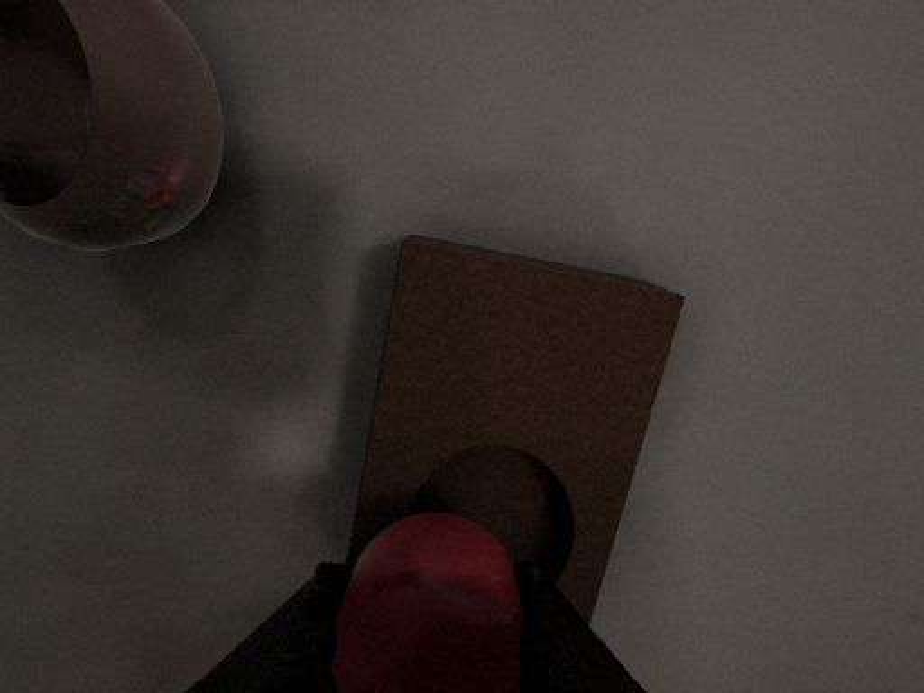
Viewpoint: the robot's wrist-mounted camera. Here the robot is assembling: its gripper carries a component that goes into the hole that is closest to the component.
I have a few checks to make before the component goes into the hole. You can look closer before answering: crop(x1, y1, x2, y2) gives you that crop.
crop(140, 153, 680, 693)
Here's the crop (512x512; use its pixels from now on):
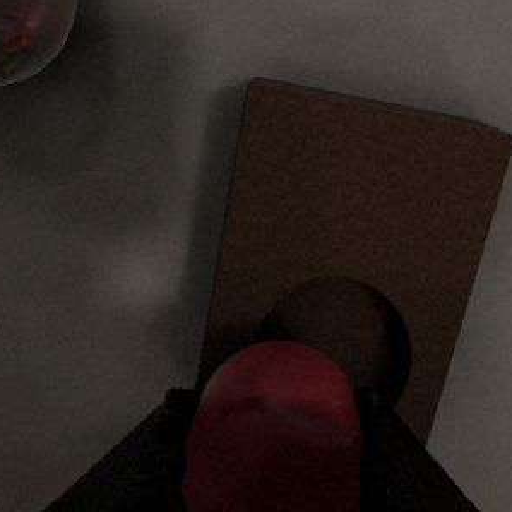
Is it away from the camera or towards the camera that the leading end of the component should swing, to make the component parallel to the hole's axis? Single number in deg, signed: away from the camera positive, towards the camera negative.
-1
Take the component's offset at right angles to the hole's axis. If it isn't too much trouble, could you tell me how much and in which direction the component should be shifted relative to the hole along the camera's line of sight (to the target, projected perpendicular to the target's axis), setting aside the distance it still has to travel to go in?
5.9 mm toward the camera
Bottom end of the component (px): (276, 433)
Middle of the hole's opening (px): (329, 367)
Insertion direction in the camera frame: [-0.01, -0.24, 0.97]
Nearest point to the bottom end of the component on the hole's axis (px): (333, 401)
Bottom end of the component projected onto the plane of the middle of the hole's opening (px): (278, 396)
